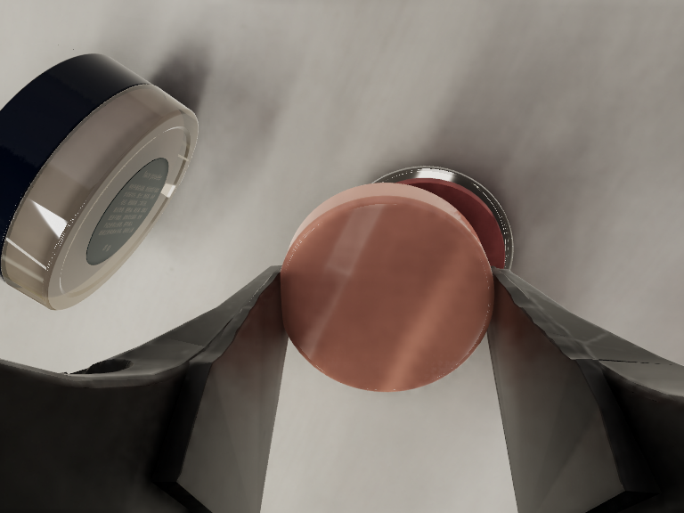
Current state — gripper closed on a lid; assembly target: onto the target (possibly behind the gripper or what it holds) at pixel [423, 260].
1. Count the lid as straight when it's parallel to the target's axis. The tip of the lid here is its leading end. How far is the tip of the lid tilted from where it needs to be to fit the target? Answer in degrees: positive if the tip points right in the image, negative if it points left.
-4°

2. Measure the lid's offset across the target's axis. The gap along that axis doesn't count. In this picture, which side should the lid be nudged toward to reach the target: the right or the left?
It should be nudged toward the right.

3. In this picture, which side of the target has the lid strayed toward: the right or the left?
It has strayed toward the left.

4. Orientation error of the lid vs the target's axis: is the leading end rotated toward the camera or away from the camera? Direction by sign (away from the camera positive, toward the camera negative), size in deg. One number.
+1

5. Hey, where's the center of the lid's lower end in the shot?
[384, 281]

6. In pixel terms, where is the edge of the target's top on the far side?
[416, 330]

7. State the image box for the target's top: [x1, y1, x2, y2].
[343, 181, 504, 330]

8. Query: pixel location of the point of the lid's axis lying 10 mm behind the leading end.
[384, 296]

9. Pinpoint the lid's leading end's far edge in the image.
[378, 367]

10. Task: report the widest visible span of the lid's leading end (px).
202

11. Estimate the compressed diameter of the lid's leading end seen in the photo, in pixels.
184

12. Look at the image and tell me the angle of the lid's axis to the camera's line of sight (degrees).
24

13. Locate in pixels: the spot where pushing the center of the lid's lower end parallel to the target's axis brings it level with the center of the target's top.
[388, 258]

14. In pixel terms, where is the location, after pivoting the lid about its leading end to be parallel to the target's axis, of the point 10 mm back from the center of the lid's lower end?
[381, 297]
